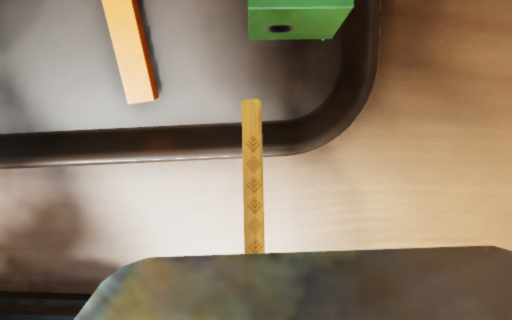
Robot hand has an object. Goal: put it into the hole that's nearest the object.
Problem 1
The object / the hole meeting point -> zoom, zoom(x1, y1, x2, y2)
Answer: zoom(120, 0, 330, 210)
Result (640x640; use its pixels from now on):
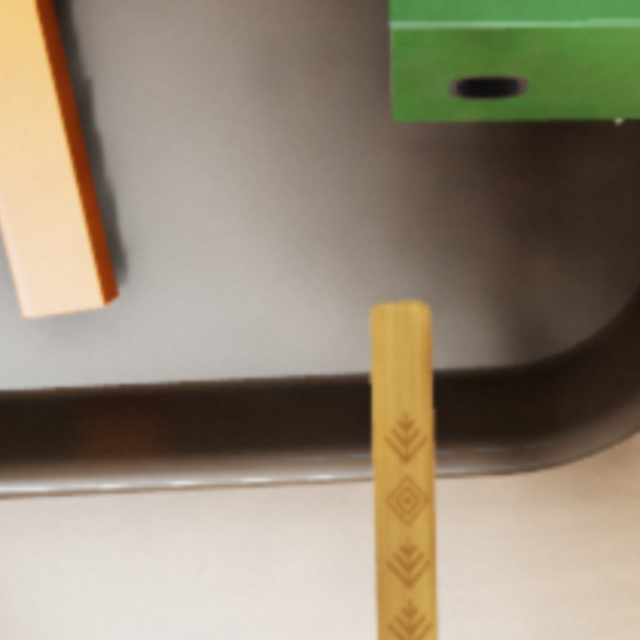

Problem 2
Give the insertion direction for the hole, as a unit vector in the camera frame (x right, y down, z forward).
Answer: [-0.01, -1.00, -0.01]

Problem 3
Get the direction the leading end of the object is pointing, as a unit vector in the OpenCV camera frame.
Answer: [-0.02, -1.00, 0.00]

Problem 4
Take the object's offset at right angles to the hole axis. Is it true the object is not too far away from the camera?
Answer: Yes

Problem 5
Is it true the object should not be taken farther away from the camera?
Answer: No

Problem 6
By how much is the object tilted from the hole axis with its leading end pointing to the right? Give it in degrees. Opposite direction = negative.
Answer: -1

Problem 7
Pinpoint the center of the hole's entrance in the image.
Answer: (488, 87)

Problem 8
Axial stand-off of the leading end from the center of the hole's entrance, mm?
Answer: 27.4 mm

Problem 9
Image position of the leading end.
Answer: (400, 303)

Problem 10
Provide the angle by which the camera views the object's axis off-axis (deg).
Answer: 82°

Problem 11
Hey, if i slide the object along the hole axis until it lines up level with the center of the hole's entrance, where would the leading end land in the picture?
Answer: (397, 60)
